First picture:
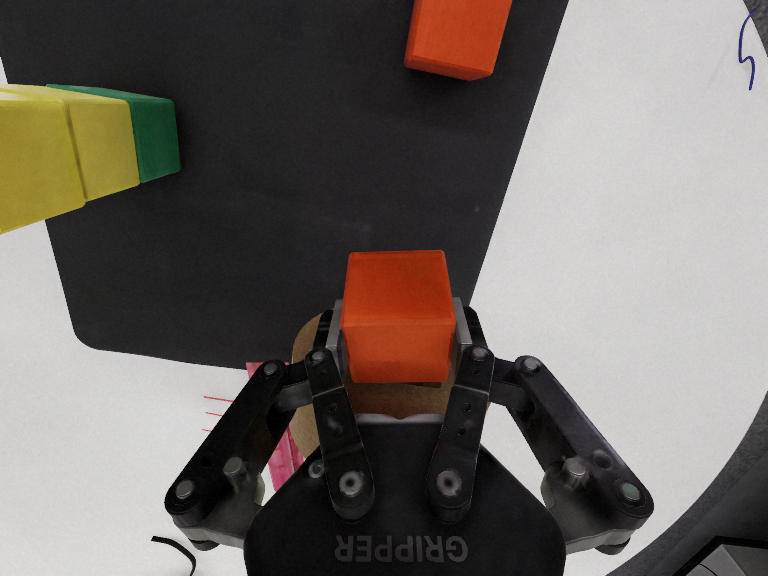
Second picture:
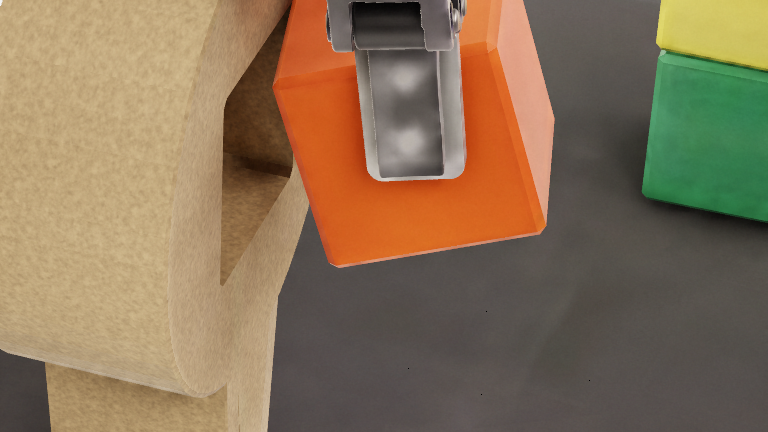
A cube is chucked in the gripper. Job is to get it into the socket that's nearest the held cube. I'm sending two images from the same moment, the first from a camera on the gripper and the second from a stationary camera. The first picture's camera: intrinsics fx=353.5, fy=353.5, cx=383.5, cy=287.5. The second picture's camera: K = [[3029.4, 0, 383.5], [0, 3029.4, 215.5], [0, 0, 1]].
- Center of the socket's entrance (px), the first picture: (395, 353)
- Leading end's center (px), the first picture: (398, 345)
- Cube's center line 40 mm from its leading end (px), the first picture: (397, 296)
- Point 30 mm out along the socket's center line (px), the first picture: (405, 311)
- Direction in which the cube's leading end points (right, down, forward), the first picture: [0.05, 0.71, 0.70]
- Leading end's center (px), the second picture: (312, 122)
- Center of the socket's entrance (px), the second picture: (259, 140)
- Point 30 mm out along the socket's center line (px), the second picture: (385, 167)
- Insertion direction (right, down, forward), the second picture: [-0.95, -0.21, 0.22]
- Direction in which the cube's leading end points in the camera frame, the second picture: [-0.96, 0.17, 0.21]
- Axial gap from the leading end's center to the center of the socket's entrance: 12 mm
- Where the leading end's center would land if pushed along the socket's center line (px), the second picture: (261, 111)
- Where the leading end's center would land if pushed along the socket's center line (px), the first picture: (394, 361)
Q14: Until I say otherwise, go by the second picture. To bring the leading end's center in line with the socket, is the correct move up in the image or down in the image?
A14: Down
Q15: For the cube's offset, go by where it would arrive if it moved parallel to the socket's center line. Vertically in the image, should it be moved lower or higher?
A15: Lower
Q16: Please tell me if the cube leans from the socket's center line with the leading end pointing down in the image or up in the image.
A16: Down
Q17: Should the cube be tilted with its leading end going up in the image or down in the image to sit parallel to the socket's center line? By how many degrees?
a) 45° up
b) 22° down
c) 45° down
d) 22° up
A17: d
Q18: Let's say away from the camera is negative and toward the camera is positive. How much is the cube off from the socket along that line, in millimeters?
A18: +4 mm
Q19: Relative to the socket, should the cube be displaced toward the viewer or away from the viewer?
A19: Away from the viewer
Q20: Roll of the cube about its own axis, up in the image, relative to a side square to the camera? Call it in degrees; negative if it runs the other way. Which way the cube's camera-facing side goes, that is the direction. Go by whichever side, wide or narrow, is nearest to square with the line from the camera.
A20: -29
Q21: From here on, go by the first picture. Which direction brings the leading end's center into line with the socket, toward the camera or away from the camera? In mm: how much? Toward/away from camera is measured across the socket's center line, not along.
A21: Away, 7 mm
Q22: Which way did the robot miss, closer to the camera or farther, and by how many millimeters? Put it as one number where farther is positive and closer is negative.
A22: -7 mm
